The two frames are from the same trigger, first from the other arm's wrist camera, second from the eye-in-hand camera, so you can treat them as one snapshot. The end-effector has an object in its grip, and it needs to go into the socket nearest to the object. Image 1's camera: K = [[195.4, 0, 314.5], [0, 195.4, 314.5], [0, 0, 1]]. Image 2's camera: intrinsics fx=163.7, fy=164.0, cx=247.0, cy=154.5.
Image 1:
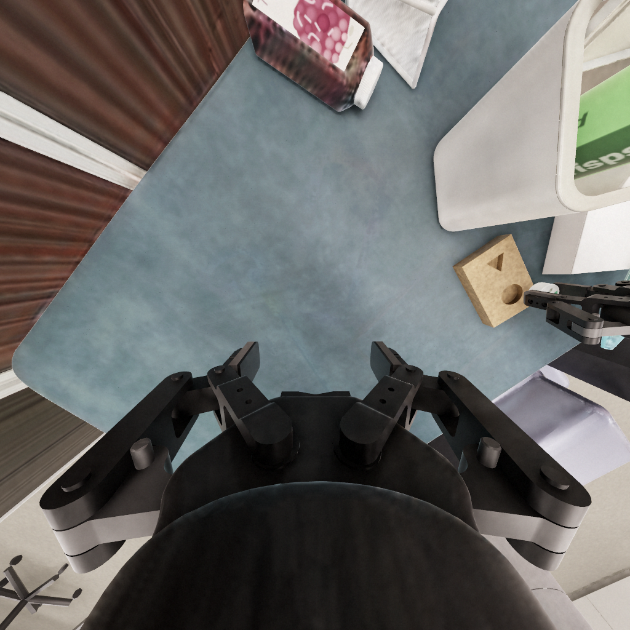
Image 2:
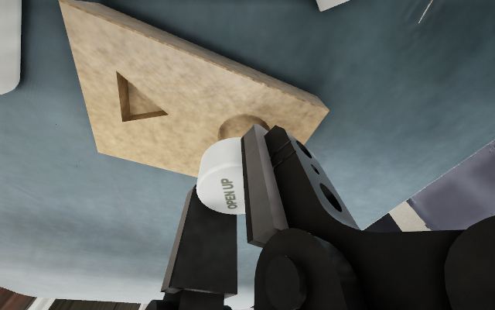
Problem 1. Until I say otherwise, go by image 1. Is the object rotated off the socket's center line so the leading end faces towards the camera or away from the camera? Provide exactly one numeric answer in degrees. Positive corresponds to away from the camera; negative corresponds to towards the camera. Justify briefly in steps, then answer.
If it were straight, the object would be seen about 49° from end-on
It's seen about 53° from end-on
Its tail end leans 53 - 49 = 4° away from the camera, so its leading end points towards the camera
=> -4

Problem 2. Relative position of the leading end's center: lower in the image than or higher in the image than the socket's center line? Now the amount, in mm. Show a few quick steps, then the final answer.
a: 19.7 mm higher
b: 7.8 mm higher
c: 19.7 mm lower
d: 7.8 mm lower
Leading end at (537, 293), socket at (511, 294)
Gap along the axis ≈ 32.3 mm
Pushed straight in, it lands at (514, 289)
Its miss has a component of 5.2 px up in the image
Scale that way ≈ 0.67 px/mm
Offset = 5.2 / 0.67 = 7.8 mm
=> b
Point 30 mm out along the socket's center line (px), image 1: (532, 297)
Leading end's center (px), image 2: (237, 166)
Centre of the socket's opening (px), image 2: (244, 139)
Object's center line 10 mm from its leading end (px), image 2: (238, 185)
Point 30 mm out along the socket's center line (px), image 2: (243, 175)
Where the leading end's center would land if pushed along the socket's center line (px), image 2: (240, 128)
